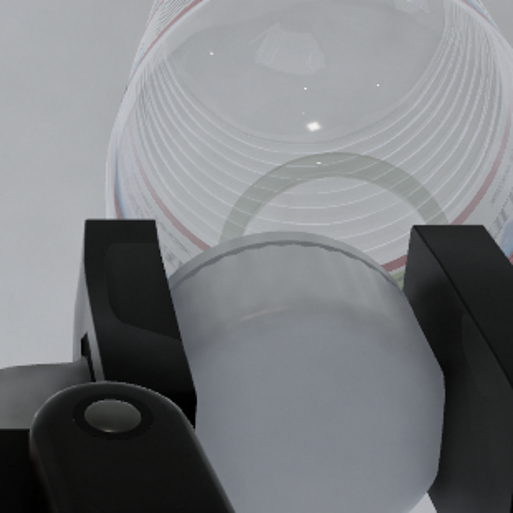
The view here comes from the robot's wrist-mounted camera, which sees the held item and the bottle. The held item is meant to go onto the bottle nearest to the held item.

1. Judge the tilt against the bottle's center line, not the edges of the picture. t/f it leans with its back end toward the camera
false
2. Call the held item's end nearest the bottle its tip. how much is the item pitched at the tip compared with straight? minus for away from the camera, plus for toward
+6°
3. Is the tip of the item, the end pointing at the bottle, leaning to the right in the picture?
No
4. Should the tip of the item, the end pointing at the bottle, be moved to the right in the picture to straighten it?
Yes
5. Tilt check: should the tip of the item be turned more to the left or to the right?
right
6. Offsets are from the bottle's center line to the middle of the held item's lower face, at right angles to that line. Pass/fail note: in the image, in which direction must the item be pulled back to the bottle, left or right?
Right
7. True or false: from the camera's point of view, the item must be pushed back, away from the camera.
True
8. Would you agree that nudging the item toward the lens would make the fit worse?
Yes
